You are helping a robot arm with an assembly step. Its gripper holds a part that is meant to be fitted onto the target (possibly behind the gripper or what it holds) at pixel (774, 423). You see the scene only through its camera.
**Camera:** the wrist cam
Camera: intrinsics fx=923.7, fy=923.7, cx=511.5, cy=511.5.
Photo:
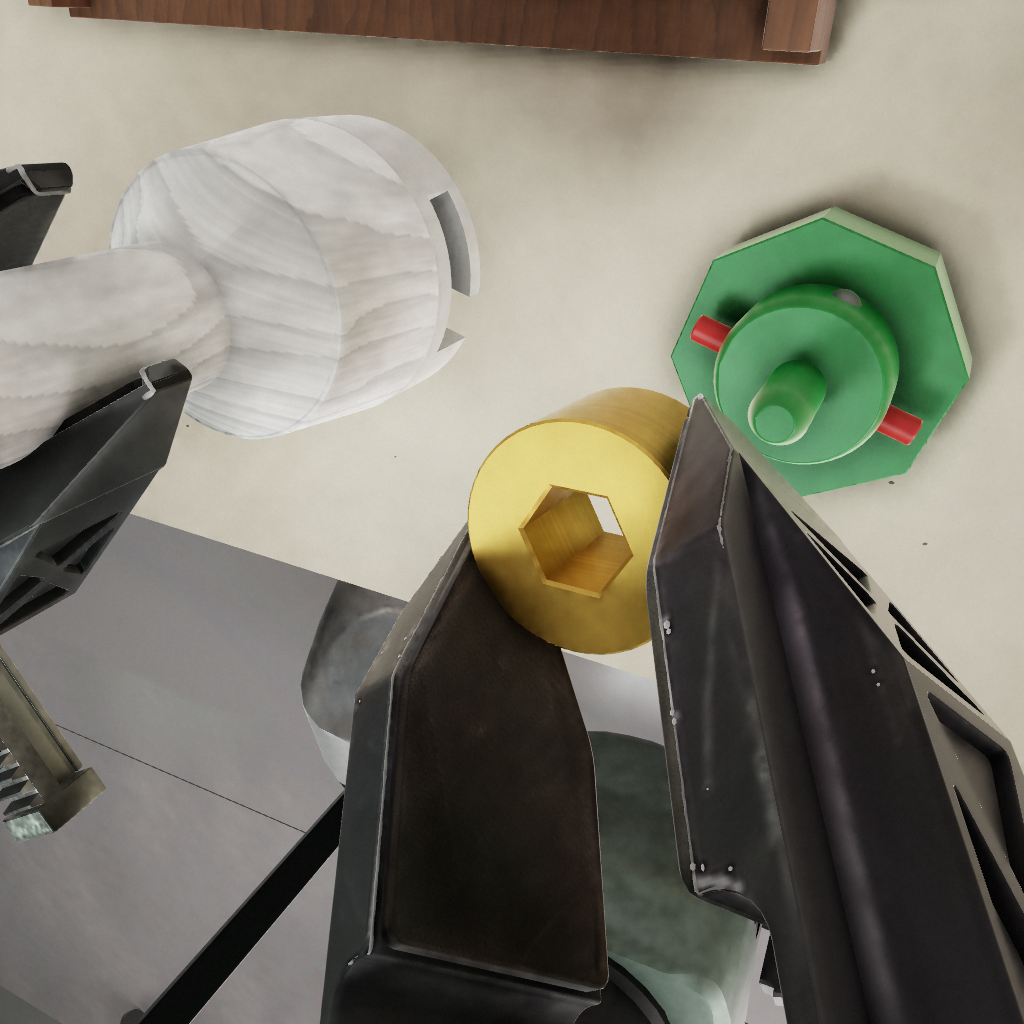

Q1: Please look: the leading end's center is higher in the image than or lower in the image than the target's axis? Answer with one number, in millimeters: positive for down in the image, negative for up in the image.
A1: -1.3
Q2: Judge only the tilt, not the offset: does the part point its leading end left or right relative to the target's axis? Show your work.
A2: Leading end at (632, 494)
10 mm back along its center line: (600, 520)
If it were straight, that would be at (601, 530)
The difference has a component of 2.6 px left
At about 8.68 px/mm, that's 2.6 / 8.68 = 0.3 mm
Its rear end leans asin(0.3 / 10) = 2° that way, so its leading end points right
So: Right
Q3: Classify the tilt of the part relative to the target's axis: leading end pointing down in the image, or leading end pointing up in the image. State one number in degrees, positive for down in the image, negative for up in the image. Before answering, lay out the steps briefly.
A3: Leading end at (632, 494)
10 mm back along its center line: (600, 520)
If it were straight, that would be at (601, 530)
The difference has a component of 9.3 px up in the image
At about 7.98 px/mm, that's 9.3 / 7.98 = 1.2 mm
Its rear end leans asin(1.2 / 10) = 7° that way, so its leading end points down in the image
So: 7
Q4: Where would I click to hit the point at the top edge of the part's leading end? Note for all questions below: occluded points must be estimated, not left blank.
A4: (644, 388)
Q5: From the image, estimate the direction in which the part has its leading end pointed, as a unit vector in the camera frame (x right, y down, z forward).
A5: [0.46, -0.30, 0.83]
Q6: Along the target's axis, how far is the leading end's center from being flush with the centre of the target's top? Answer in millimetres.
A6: 33.3 mm
